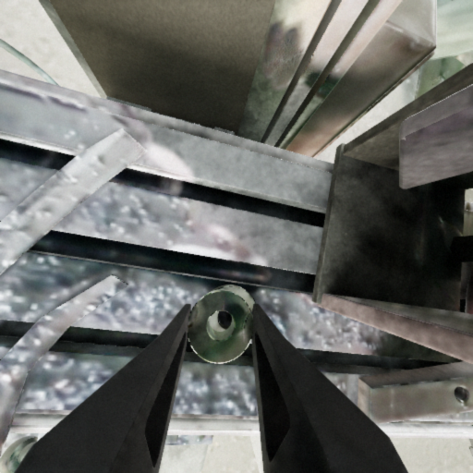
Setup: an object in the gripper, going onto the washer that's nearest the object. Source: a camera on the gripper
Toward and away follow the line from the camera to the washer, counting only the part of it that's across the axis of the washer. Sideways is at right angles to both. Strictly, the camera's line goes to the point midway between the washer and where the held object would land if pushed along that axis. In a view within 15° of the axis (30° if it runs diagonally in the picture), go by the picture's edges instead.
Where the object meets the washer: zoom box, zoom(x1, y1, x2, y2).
zoom(150, 270, 280, 400)
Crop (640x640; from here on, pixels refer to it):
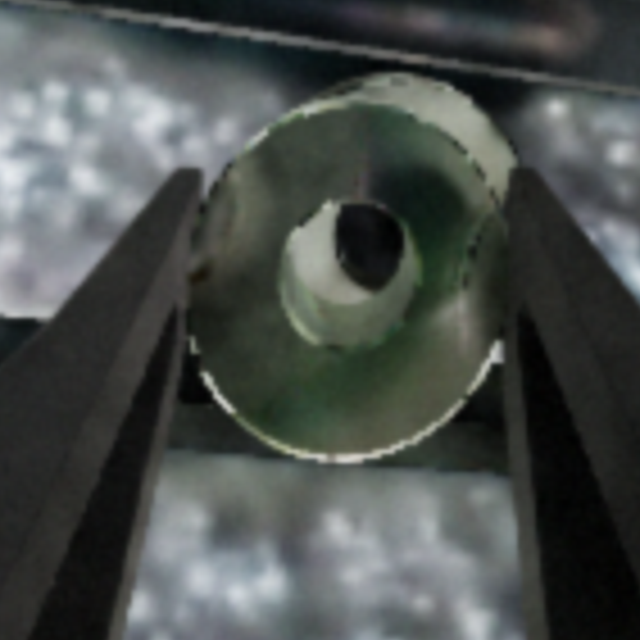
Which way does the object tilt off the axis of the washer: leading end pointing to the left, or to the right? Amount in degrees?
1 deg right
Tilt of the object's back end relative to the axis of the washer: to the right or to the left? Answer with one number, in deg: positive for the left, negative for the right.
1
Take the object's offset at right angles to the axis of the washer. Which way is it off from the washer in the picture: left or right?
Left
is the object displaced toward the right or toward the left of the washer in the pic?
toward the left
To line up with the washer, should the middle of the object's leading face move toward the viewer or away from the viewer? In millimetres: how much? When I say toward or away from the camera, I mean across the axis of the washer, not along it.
4.5 mm away
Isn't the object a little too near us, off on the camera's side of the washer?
Yes
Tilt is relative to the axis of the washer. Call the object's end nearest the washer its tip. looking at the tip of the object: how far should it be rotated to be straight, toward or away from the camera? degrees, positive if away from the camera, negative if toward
-10°
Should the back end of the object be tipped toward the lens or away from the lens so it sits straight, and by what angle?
Away from the lens, 10°
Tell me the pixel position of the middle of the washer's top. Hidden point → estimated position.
(393, 232)
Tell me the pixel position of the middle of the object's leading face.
(348, 241)
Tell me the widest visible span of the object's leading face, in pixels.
304
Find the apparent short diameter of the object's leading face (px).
278
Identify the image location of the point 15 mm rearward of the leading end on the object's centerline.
(349, 263)
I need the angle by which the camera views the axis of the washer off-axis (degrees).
20
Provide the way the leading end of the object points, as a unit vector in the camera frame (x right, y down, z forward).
[-0.10, 0.25, 0.96]
